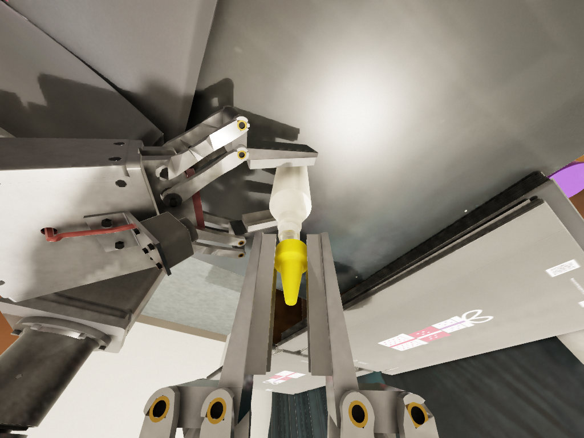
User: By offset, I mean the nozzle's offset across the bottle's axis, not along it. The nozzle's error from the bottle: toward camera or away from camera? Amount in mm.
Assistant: Toward camera, 5 mm.

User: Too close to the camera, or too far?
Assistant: Too close.

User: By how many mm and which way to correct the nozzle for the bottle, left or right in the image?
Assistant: 2 mm left

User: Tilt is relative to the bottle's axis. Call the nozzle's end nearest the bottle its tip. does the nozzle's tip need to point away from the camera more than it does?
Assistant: no

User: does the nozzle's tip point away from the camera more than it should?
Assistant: yes
